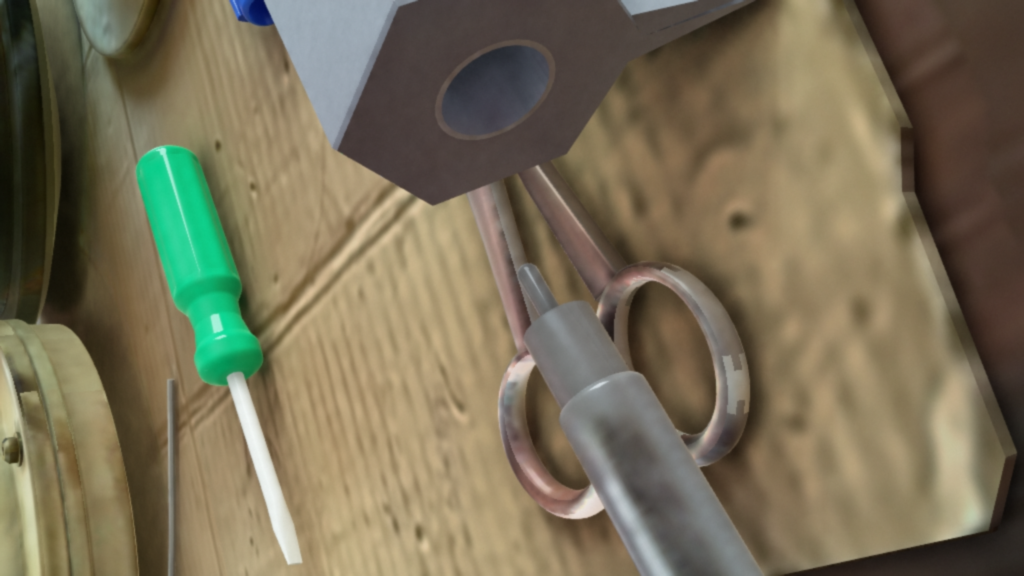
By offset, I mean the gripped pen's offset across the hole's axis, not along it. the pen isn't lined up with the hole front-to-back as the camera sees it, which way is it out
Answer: back, away from the camera
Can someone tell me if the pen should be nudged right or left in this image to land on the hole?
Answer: It should be nudged right.
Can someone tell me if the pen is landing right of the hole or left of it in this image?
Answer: It's landing left of it.
